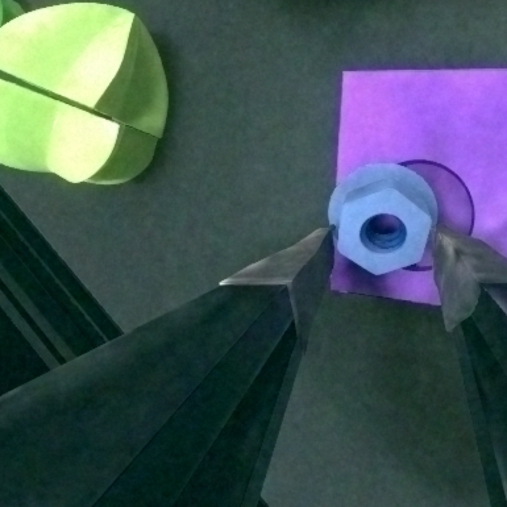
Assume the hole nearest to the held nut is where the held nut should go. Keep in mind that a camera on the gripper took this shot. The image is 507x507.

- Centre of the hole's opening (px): (416, 216)
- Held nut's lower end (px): (383, 216)
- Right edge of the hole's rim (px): (474, 216)
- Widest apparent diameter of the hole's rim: 112 px
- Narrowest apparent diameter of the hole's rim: 111 px
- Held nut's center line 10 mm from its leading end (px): (383, 231)

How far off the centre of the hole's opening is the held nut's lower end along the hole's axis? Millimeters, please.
Unclear from nearly end-on: probably 4 to 15 mm. A look from the side would help.
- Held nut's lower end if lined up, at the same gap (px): (414, 216)
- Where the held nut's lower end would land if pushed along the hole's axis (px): (389, 215)

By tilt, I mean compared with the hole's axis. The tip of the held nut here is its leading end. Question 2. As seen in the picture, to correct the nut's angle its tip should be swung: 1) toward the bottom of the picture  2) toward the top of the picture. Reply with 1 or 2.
1

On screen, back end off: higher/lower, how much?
Lower, 24°

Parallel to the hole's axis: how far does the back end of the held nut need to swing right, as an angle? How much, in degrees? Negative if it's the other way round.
-12

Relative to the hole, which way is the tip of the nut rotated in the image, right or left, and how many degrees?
Left, 12 degrees
